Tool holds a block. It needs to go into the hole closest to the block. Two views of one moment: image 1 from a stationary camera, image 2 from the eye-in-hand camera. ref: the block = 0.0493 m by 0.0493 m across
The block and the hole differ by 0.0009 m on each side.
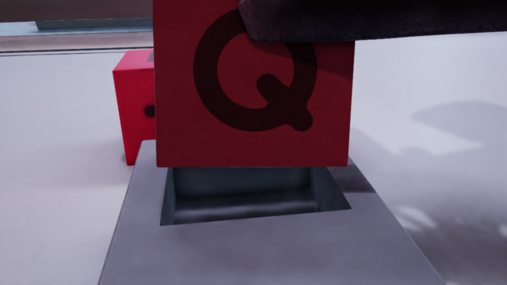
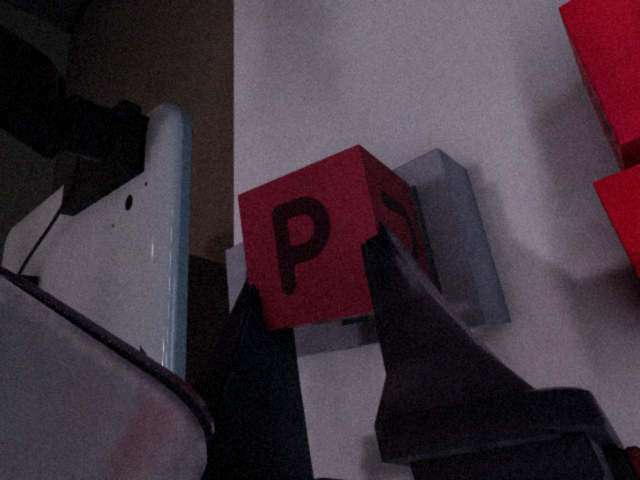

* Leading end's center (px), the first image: x=247, y=147
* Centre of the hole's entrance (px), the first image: x=248, y=175
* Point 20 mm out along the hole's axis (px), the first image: x=245, y=115
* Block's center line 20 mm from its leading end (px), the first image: x=248, y=81
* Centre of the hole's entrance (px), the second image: x=377, y=258
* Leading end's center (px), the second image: x=366, y=256
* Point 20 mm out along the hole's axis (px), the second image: x=350, y=253
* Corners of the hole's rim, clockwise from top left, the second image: x=325, y=224, x=415, y=184, x=444, y=303, x=341, y=326
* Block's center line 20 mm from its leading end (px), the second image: x=345, y=251
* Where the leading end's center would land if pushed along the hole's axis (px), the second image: x=378, y=258
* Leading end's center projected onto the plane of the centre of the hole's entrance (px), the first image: x=248, y=174
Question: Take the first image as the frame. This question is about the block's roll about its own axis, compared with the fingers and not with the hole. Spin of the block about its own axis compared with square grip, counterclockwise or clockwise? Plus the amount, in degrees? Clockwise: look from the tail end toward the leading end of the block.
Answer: 8° clockwise
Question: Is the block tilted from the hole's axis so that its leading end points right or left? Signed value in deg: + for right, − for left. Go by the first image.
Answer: -3
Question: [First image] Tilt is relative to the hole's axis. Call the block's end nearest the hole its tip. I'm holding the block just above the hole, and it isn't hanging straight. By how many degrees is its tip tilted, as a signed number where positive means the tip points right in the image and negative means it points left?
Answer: -3°
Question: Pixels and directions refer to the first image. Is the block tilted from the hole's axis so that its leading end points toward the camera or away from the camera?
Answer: Toward
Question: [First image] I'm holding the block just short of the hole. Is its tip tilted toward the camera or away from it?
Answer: Toward the camera.
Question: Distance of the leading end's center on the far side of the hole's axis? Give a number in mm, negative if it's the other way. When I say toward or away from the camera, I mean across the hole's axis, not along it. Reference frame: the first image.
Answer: 0.7
